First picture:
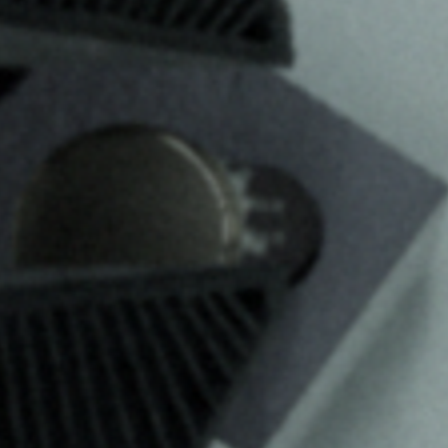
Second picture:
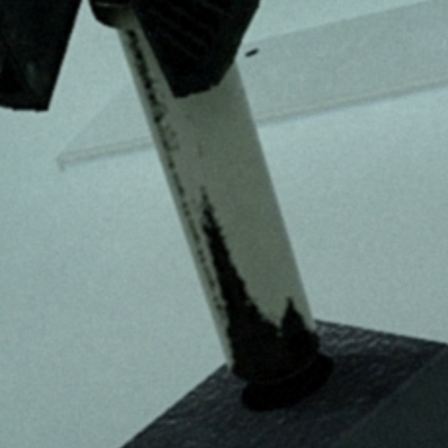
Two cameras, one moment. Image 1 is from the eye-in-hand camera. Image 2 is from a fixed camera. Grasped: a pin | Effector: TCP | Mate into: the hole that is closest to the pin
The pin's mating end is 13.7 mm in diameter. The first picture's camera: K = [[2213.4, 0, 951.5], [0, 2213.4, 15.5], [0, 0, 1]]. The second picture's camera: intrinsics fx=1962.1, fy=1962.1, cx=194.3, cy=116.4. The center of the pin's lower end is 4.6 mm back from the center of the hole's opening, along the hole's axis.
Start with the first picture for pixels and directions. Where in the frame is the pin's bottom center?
(255, 226)

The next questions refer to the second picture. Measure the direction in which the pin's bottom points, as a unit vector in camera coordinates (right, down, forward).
[0.26, 0.83, 0.49]

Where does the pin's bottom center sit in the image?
(274, 355)

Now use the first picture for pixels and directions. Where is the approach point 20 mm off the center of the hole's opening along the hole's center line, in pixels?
(251, 201)

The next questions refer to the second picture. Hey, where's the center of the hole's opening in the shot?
(287, 381)

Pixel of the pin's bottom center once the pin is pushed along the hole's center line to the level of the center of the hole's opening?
(287, 382)

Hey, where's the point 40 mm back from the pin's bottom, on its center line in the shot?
(201, 124)

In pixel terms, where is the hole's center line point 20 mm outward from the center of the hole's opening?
(232, 265)

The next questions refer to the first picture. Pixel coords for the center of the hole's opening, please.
(257, 234)

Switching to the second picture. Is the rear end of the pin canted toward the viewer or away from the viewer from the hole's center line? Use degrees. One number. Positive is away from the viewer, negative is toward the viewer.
-11

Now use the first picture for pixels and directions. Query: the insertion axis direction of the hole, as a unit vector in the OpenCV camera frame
[-0.26, 0.26, 0.93]

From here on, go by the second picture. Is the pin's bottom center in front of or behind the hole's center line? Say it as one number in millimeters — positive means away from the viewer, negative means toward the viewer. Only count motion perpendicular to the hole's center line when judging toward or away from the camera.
0.0

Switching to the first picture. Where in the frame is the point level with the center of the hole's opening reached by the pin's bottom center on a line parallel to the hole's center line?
(256, 233)

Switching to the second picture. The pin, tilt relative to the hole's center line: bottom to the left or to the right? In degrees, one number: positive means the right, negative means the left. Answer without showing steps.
-6
